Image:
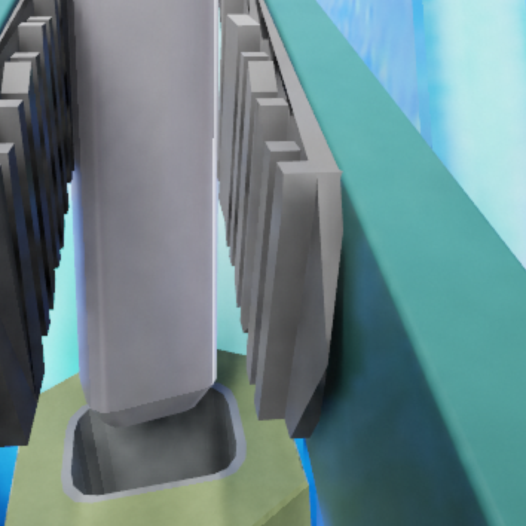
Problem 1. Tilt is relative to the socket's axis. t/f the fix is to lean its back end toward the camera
true

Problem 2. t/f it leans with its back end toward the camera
false

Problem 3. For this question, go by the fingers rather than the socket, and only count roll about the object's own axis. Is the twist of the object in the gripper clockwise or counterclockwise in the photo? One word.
counterclockwise

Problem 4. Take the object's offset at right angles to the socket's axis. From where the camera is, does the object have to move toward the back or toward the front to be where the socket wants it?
front

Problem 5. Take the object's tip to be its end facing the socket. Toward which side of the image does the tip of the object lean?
Left

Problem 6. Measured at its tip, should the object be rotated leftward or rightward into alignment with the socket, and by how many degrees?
Rightward, 6.4°

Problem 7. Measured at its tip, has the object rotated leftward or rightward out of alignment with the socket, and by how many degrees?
Leftward, 6.4°

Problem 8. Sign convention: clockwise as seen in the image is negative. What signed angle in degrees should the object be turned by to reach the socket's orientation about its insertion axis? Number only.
-13.5

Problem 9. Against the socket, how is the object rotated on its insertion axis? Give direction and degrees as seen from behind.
Anticlockwise 13.5°

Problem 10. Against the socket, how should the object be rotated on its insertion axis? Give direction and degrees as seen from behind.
Clockwise 13.5°
